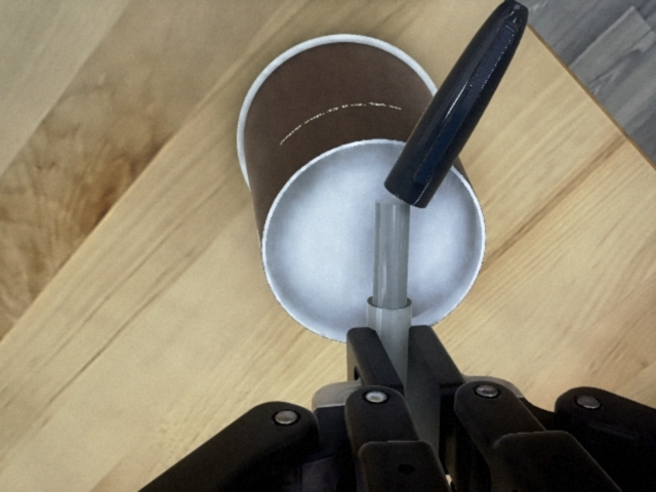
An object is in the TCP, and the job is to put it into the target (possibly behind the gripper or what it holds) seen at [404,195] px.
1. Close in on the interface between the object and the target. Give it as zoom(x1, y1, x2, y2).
zoom(270, 120, 470, 320)
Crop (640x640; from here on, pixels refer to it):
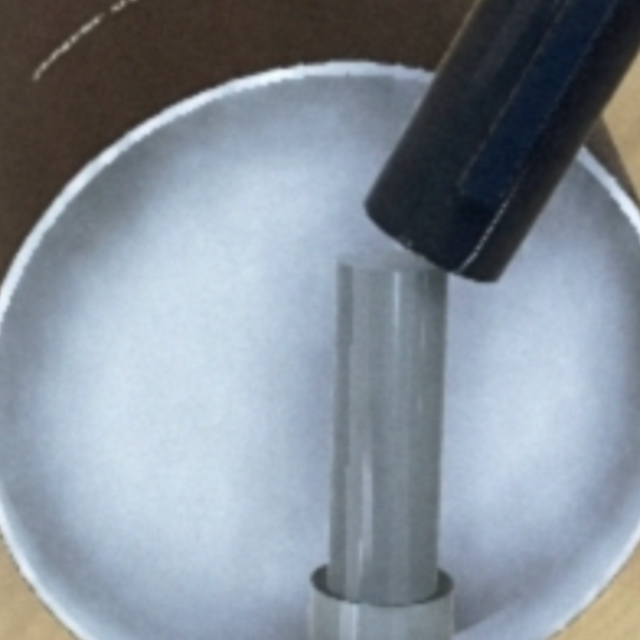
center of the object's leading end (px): (392, 260)
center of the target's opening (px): (429, 242)
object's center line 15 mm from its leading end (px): (386, 443)
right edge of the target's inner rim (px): (486, 276)
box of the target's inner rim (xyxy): [371, 207, 487, 278]
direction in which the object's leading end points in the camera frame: [0.01, -0.97, -0.25]
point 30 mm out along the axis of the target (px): (248, 547)
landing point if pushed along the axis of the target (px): (409, 231)
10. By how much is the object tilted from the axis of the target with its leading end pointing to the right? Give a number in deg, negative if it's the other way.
-28
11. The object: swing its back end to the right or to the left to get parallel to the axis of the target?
left
